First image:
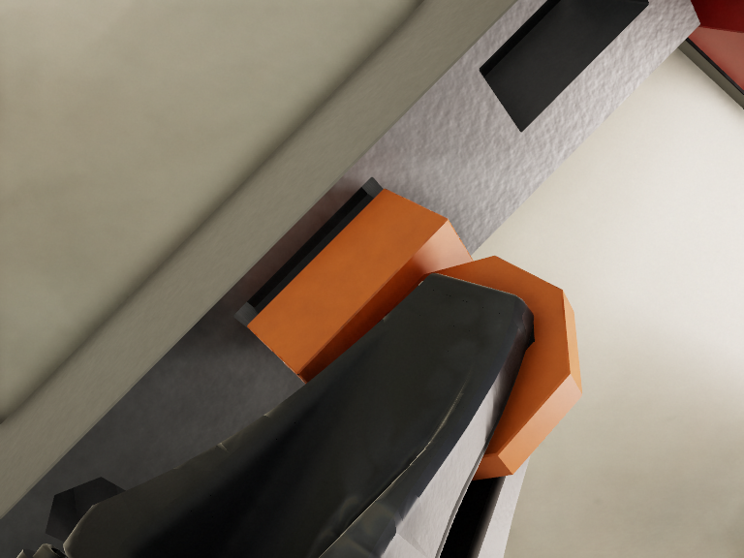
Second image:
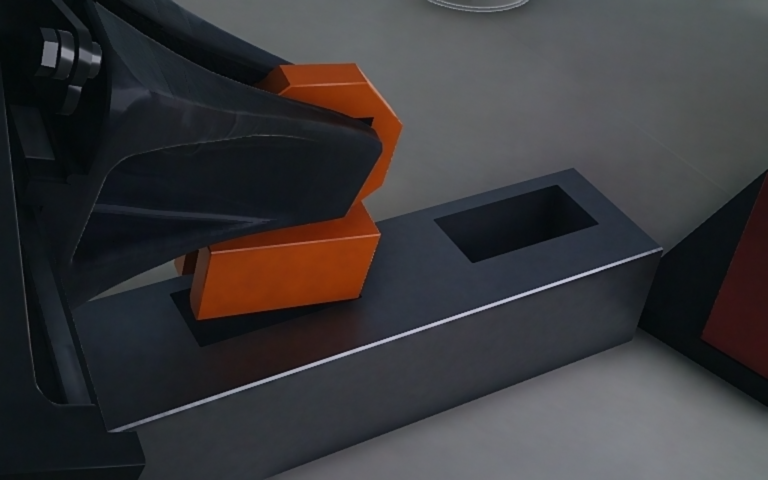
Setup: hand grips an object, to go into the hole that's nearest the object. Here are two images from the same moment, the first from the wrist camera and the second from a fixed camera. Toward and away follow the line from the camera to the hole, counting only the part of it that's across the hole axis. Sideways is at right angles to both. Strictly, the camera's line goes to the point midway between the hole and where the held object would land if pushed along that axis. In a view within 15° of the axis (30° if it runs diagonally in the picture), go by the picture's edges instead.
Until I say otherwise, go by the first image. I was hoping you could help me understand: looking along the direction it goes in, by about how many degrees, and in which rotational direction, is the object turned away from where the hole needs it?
4.9° clockwise
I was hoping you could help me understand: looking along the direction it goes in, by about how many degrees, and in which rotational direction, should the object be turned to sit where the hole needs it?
4.9° counterclockwise
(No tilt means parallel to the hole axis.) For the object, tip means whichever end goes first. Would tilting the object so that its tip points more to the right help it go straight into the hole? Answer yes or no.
yes
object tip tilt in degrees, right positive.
-7.2
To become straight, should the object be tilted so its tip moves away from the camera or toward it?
It should be tilted so its tip moves away from the camera.
